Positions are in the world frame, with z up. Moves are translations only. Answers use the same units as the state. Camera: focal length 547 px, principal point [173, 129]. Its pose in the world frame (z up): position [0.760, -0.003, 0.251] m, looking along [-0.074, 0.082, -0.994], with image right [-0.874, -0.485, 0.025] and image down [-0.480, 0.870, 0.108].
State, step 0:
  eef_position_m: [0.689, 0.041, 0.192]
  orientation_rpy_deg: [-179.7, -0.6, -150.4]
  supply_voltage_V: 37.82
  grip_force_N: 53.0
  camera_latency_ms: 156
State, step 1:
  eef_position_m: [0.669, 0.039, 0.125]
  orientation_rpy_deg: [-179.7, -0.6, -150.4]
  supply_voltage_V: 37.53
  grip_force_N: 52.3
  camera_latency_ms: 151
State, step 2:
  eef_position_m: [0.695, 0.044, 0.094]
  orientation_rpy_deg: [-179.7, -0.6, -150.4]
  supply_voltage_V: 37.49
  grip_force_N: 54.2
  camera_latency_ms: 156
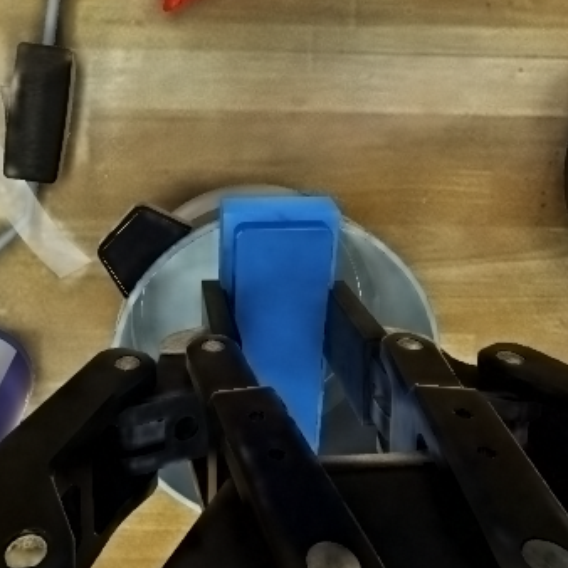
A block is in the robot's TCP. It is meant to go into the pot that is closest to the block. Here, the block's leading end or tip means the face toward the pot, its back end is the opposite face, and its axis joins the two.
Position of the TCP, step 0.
[0.689, 0.041, 0.192]
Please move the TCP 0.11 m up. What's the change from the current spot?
[0.000, 0.000, 0.110]
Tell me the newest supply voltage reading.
37.49 V
